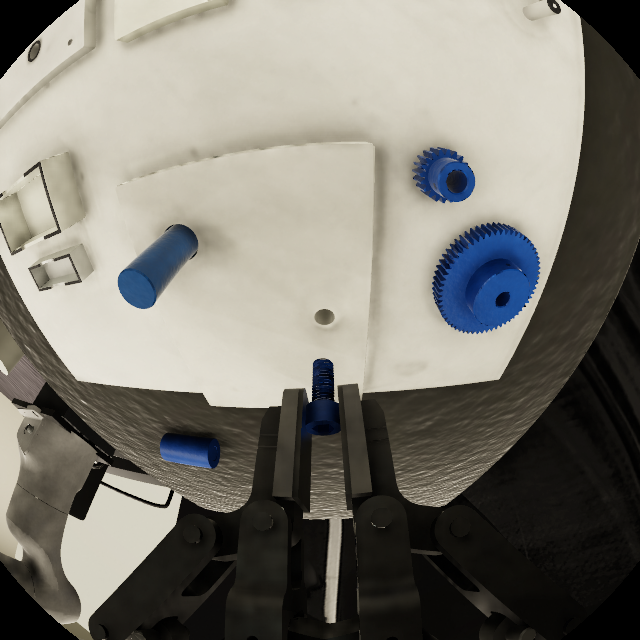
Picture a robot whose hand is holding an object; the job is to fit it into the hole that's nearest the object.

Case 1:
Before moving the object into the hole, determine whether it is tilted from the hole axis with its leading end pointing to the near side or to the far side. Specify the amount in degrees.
near side, 4°

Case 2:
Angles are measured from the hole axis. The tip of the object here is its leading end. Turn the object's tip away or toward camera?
away

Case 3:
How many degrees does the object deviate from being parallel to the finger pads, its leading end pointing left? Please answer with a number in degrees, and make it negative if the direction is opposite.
-1

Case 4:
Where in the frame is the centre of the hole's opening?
(324,317)

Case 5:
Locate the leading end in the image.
(323,364)

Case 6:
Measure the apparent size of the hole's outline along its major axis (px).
20 px

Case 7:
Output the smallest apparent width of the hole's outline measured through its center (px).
15 px

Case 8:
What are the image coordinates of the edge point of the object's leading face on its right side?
(333,364)

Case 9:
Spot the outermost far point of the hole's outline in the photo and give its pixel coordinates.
(324,325)

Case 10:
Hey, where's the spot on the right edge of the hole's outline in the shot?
(334,317)

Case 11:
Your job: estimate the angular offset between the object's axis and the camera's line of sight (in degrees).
52°

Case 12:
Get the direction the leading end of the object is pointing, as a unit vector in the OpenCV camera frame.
[0.00, -0.68, 0.73]

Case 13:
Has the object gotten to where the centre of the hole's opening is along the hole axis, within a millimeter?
no

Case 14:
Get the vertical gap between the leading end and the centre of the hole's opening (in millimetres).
28.9 mm

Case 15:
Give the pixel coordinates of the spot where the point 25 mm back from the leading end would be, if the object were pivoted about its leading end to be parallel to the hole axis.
(322,422)

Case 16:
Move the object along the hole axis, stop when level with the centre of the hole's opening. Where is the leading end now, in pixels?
(323,316)
